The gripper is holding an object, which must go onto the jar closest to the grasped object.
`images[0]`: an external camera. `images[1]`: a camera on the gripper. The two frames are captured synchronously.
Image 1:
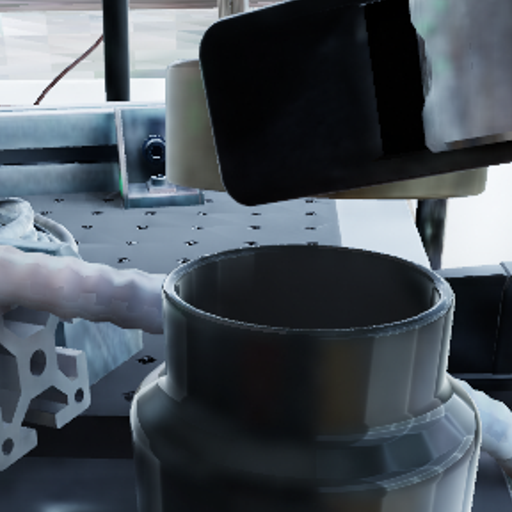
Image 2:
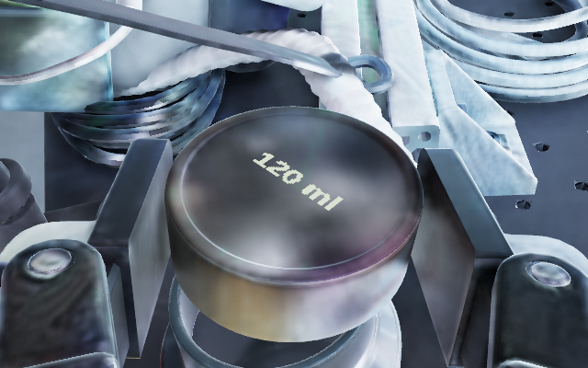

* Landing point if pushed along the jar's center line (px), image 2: (296, 281)
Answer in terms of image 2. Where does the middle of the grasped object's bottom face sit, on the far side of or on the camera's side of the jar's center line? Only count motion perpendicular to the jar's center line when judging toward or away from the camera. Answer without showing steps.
Camera's side
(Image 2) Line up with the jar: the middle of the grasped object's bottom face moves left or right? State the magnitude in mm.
5.5 mm left
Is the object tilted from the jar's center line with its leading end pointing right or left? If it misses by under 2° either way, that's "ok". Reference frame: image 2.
Left
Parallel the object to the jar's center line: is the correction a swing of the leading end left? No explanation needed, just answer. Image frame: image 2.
No
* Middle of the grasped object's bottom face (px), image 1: (321, 185)
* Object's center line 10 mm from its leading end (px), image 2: (294, 204)
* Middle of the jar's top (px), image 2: (271, 281)
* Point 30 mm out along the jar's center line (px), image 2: (253, 179)
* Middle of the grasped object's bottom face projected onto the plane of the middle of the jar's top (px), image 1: (318, 270)
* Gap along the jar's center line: 13.3 mm
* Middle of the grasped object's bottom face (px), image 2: (291, 240)
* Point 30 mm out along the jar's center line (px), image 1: (311, 70)
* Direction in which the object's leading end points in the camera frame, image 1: [-0.02, 0.92, 0.39]
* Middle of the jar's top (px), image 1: (304, 280)
